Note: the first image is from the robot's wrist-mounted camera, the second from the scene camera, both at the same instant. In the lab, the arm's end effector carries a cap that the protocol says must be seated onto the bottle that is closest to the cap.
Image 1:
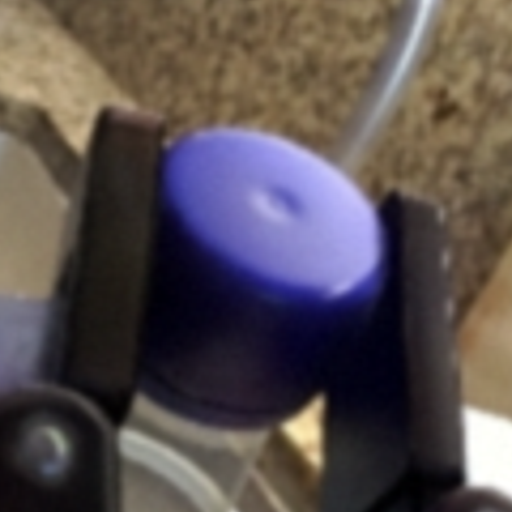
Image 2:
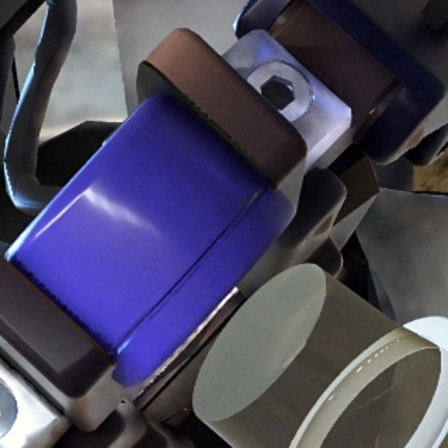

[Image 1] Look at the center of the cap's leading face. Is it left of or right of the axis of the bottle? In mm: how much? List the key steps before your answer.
Leading end at (208, 336), bottle at (186, 389)
Gap along the axis ≈ 7.7 mm
Pushed straight on, it lands at (182, 387)
Its miss has a component of 4.1 px left
Scale that way ≈ 8.19 px/mm
Offset = 4.1 / 8.19 = 0.5 mm
Answer: 0.5 mm left
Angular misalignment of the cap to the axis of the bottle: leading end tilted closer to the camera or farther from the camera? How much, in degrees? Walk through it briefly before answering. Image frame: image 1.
If it were straight, the cap would be seen about 67° from end-on
It's seen about 47° from end-on
Its back end leans 67 - 47 = 20° closer to the camera, so its leading end points farther from the camera
Answer: 20° farther
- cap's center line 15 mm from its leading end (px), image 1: (254, 248)
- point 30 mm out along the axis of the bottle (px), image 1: (295, 176)
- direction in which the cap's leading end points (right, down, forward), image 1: [-0.37, 0.70, 0.61]
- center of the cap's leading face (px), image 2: (214, 300)
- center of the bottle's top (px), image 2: (258, 341)
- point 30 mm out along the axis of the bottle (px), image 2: (71, 191)
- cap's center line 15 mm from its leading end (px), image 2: (120, 213)
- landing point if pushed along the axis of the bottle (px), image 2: (261, 337)
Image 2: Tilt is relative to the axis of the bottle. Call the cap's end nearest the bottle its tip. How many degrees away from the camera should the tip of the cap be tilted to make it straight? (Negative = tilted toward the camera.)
19°
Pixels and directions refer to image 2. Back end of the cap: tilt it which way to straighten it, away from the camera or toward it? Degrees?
Toward the camera, 19°
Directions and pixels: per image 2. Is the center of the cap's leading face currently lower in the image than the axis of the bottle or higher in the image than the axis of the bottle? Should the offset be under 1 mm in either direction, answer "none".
none
